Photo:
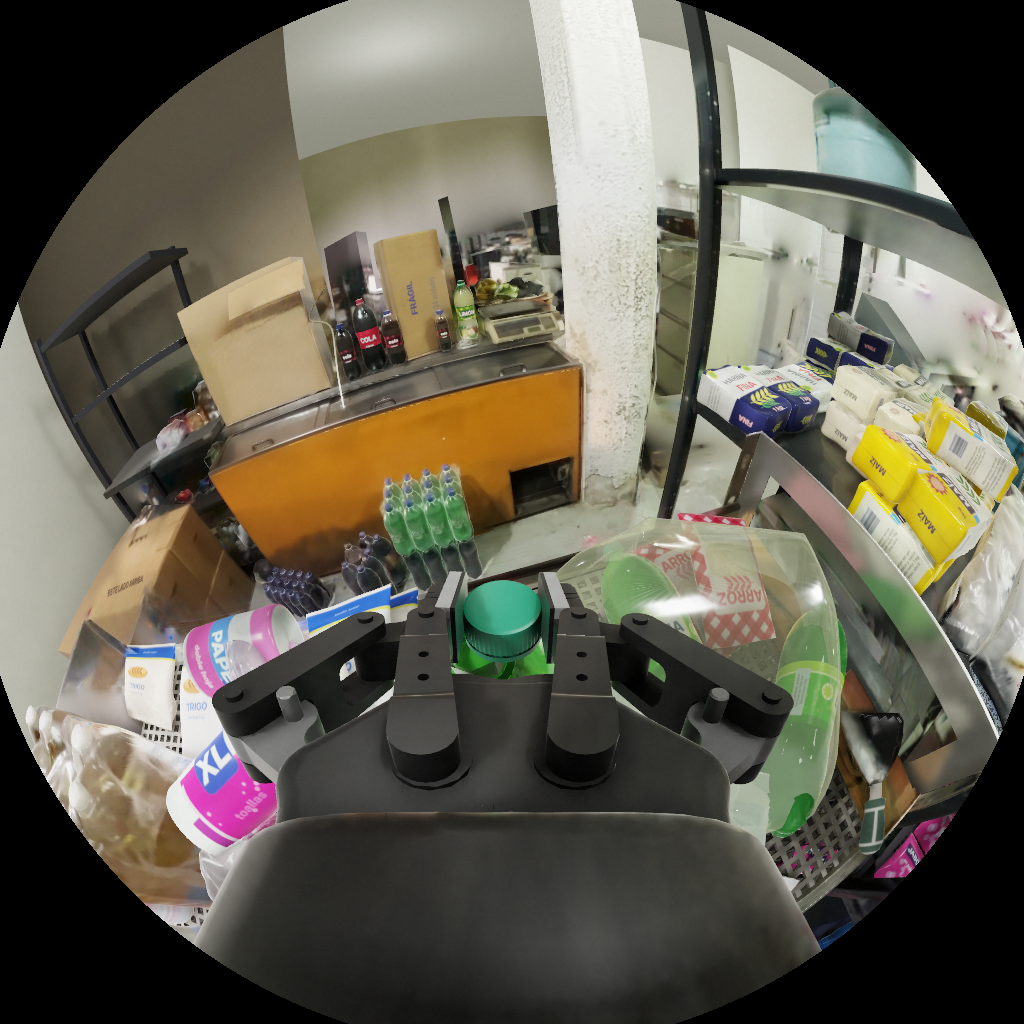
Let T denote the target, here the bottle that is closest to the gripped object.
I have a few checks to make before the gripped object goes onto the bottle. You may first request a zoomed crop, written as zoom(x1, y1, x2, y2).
zoom(390, 520, 630, 760)
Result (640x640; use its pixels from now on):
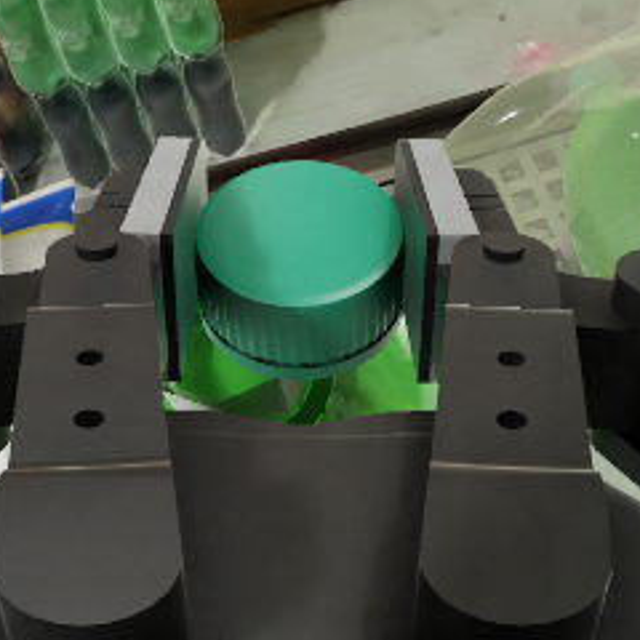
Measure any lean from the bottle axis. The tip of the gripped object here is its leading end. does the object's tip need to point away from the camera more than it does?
yes
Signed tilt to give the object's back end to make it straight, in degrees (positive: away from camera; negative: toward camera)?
-10°
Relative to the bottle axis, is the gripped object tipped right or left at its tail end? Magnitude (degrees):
Right, 9°
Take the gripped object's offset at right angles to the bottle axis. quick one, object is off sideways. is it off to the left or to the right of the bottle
to the right
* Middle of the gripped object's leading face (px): (301, 299)
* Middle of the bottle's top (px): (221, 334)
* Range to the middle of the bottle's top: 16.0 cm
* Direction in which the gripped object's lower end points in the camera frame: [0.01, 0.86, 0.51]
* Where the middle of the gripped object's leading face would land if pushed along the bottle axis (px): (306, 316)
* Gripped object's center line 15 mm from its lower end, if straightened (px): (288, 250)
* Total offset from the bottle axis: 14 mm
